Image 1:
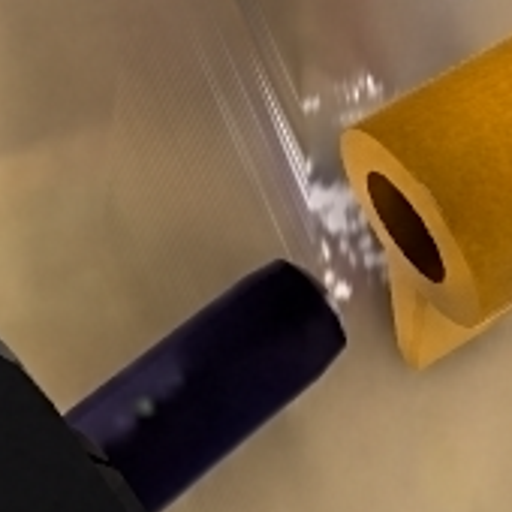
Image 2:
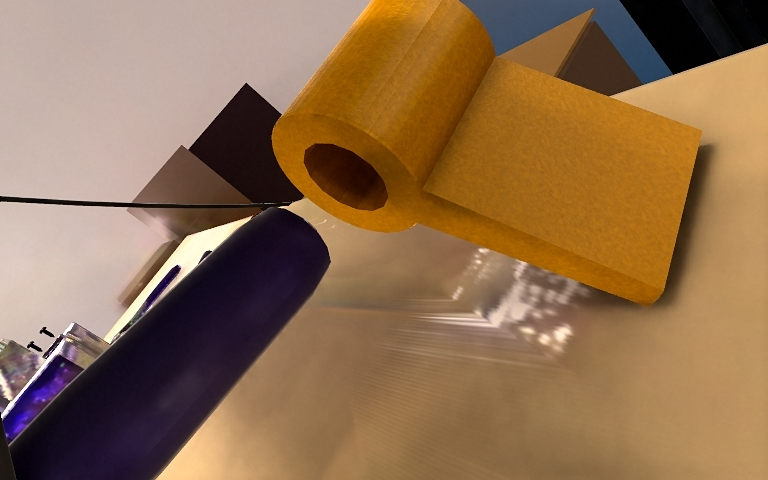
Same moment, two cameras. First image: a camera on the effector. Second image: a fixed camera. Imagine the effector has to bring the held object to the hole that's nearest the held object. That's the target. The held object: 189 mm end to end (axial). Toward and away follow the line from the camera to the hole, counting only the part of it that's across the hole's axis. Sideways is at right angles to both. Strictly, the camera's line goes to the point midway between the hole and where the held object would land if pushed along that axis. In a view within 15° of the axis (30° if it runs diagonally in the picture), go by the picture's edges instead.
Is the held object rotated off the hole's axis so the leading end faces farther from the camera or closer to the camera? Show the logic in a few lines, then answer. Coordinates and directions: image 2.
If it were straight, the held object would be seen about 66° from end-on
It's seen about 60° from end-on
Its rear end leans 66 - 60 = 6° closer to the camera, so its leading end points farther from the camera
Answer: Farther
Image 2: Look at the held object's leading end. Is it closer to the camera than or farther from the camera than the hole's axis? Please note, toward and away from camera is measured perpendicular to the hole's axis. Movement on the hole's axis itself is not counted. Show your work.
Image 2: leading end at (301, 234), hole at (345, 178)
Image 1: leading end at (319, 295), hole at (403, 226)
Let g be the gap along the axis, d the offset away from image 2's camera, and s the offset to the right in image 2
s ≈ -1.6 mm
In image 2 it looks 16.3 mm out along the axis: 0.86 g + 0.51 d = 16.3
In image 1 it looks 3.0 mm across the axis (down is positive): -1.0 d + 0.02 s = 3.0
Solving: g = 20.8 mm, d = -3.0 mm
Answer: Closer
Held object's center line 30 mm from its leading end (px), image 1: (187, 397)
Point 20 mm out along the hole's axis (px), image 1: (314, 279)
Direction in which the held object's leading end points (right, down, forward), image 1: [0.81, -0.53, 0.27]
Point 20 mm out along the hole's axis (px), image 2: (306, 239)
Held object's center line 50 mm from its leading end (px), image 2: (135, 411)
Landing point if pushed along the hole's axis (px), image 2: (343, 170)
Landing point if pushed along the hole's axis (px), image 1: (414, 239)
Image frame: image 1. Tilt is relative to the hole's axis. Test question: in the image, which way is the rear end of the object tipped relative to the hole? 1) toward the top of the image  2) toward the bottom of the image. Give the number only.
2
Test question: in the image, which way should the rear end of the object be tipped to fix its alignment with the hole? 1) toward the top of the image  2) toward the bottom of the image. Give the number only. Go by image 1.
1
